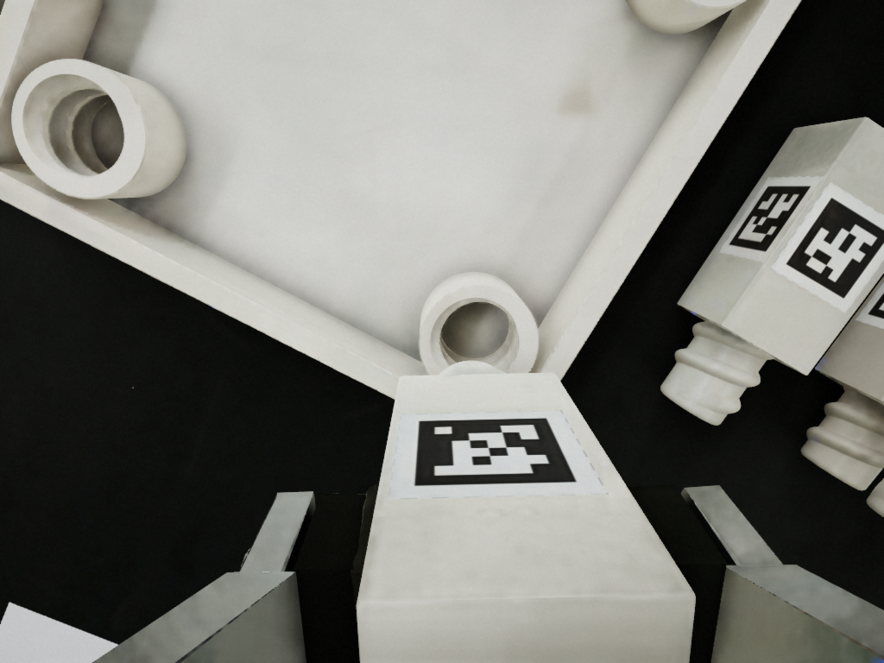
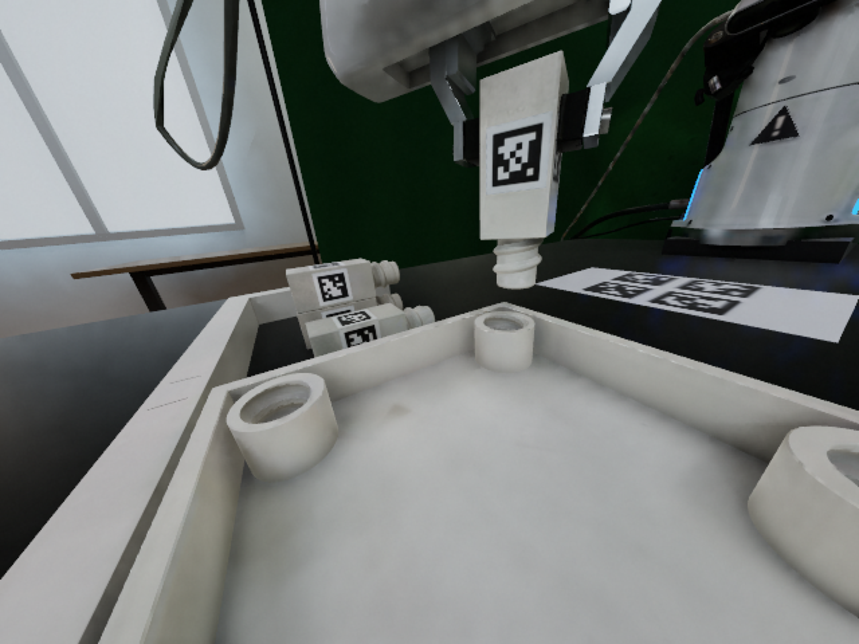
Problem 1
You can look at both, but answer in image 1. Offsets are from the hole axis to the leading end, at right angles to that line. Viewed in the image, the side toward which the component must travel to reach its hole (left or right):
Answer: Right
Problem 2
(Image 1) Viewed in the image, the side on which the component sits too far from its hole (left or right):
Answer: Left
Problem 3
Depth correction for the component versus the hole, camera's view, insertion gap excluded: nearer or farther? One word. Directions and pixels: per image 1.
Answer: nearer
